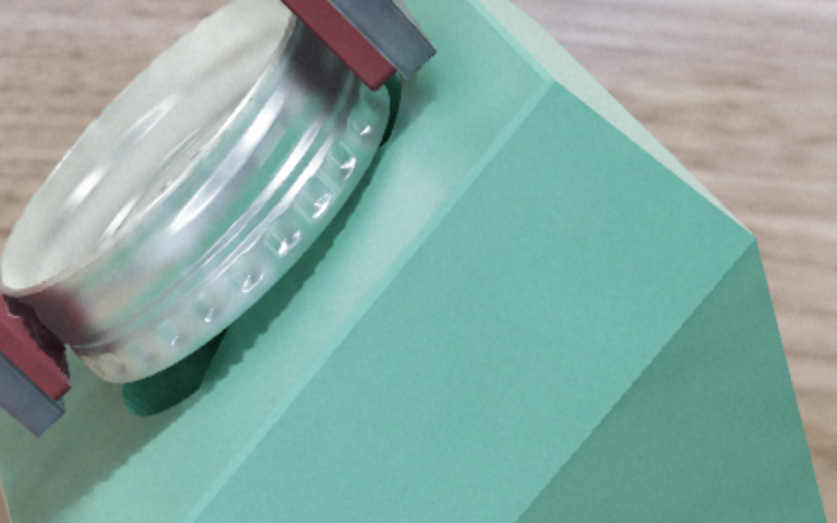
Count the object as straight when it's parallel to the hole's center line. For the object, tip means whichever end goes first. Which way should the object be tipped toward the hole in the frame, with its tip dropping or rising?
rising
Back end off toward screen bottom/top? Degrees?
Toward screen top, 7°
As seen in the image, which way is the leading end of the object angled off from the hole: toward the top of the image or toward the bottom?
bottom
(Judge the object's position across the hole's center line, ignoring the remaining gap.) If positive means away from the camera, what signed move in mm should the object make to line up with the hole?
+3.9 mm
